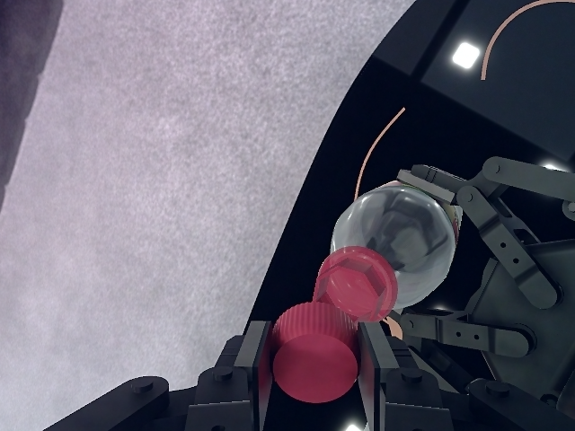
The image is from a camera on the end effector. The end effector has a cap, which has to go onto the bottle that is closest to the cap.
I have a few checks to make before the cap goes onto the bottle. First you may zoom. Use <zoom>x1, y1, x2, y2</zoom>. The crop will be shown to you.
<zoom>210, 220, 410, 420</zoom>
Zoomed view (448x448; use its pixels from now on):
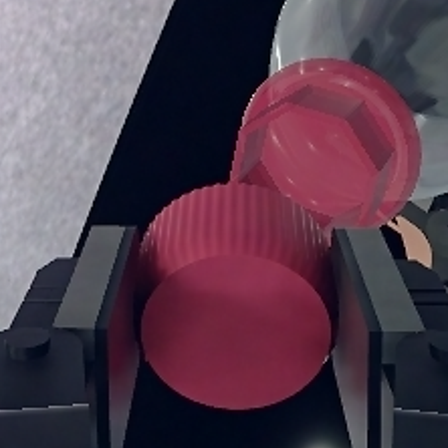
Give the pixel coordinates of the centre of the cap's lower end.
x=234, y=266
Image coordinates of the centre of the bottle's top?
x=301, y=178
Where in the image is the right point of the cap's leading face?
x=332, y=262
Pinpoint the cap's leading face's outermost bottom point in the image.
x=233, y=344
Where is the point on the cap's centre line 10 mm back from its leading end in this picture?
x=235, y=307
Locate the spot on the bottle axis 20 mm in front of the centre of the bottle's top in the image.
x=263, y=222
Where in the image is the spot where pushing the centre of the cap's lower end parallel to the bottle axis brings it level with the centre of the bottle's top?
x=252, y=245
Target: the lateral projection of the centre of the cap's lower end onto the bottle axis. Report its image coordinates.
x=286, y=196
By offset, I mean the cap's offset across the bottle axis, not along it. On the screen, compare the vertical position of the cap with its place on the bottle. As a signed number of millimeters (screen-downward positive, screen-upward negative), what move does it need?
-12.8 mm
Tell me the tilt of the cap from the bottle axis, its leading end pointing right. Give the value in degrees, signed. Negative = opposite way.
-19
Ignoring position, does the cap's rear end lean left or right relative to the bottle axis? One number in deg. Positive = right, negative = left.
19
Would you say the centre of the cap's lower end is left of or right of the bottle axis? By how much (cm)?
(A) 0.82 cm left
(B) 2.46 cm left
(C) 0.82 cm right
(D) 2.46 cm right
A
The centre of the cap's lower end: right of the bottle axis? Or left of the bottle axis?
Left
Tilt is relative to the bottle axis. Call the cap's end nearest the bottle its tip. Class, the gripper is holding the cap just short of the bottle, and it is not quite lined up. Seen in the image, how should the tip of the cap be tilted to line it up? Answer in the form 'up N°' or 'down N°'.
down 11°
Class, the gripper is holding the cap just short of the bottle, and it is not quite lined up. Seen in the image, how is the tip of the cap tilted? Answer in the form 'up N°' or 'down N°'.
up 11°
